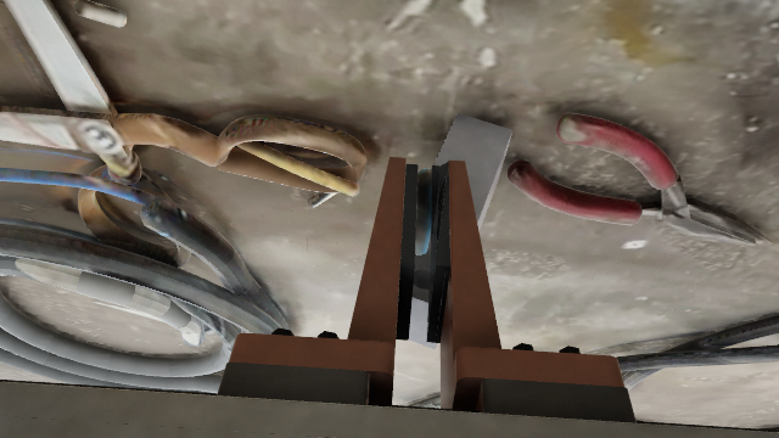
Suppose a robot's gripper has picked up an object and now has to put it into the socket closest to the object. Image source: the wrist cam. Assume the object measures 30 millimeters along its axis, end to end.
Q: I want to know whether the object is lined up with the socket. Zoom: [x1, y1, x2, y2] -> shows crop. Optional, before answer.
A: [320, 170, 470, 320]
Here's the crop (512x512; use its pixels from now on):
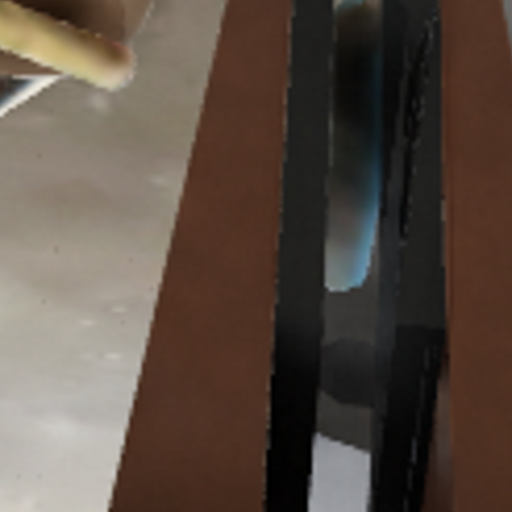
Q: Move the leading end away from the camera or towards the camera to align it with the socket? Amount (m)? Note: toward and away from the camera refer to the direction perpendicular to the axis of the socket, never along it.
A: Towards, 0.005 m
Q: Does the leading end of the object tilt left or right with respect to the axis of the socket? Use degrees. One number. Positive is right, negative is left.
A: 2
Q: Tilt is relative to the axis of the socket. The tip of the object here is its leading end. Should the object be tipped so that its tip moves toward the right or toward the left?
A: Its tip should move toward the left.
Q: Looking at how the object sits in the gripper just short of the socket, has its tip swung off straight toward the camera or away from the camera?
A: Its tip has swung 12° toward the camera.
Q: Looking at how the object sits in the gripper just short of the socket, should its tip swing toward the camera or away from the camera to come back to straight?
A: Its tip should swing 12° away from the camera.
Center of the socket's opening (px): [353, 372]
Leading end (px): [338, 279]
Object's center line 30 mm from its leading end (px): [365, 3]
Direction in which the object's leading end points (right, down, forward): [-0.03, 0.72, 0.69]
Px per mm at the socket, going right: 11.8
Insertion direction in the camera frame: [-0.03, 0.55, 0.83]
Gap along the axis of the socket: 0.006 m
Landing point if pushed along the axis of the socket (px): [333, 313]
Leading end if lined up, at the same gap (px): [359, 339]
